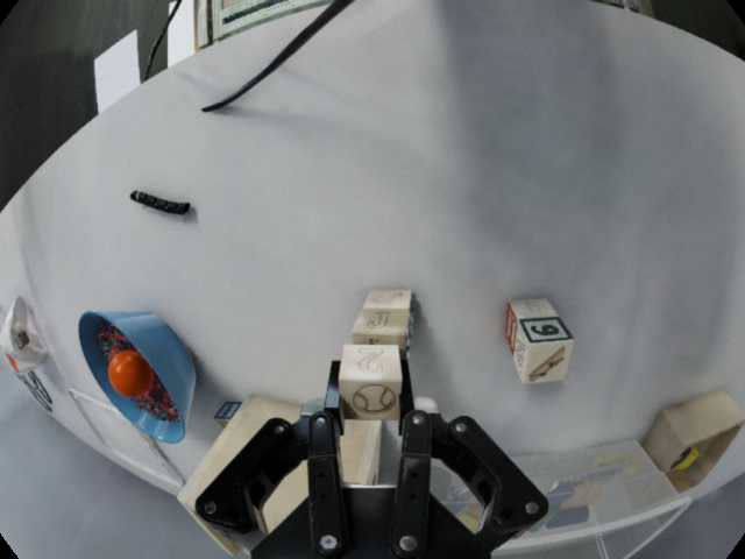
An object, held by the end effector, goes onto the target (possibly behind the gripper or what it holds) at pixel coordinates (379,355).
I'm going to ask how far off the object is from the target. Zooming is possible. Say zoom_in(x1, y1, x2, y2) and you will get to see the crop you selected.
zoom_in(300, 310, 420, 430)
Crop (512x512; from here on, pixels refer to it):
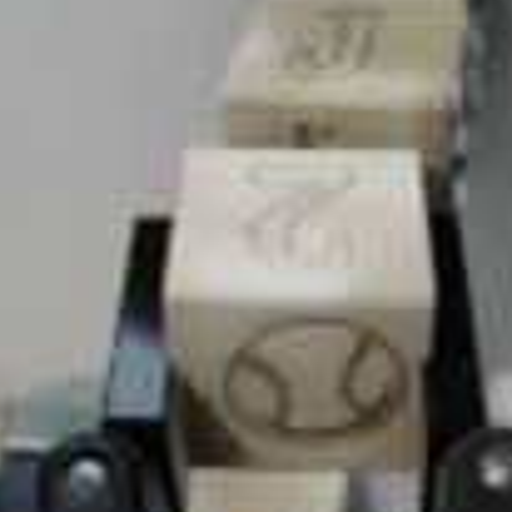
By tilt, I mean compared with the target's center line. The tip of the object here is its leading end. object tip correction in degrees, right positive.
10
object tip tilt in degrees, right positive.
-10
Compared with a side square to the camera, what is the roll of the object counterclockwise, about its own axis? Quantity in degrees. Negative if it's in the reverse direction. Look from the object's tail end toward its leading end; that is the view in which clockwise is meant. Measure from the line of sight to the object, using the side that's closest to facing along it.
0
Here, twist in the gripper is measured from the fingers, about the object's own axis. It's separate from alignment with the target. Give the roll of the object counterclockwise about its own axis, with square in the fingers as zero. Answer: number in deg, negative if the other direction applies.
-2
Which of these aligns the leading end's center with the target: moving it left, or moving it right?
Right
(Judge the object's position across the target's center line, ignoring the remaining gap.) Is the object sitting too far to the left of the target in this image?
Yes
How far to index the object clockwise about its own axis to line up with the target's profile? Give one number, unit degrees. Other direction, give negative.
-5
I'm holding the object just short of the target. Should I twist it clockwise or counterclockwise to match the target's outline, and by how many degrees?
Counterclockwise, 5 degrees.
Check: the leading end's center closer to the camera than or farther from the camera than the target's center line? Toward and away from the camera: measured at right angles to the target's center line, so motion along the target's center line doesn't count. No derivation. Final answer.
Farther
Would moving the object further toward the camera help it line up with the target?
Yes
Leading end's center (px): (301, 235)
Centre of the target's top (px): (338, 193)
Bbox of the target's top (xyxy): [214, 94, 455, 284]
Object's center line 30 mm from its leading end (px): (298, 391)
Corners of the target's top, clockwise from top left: (214, 94), (452, 102), (455, 284), (235, 272)
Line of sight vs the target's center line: 37°
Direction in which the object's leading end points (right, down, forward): [0.00, -0.38, 0.93]
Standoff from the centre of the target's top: 4.7 mm
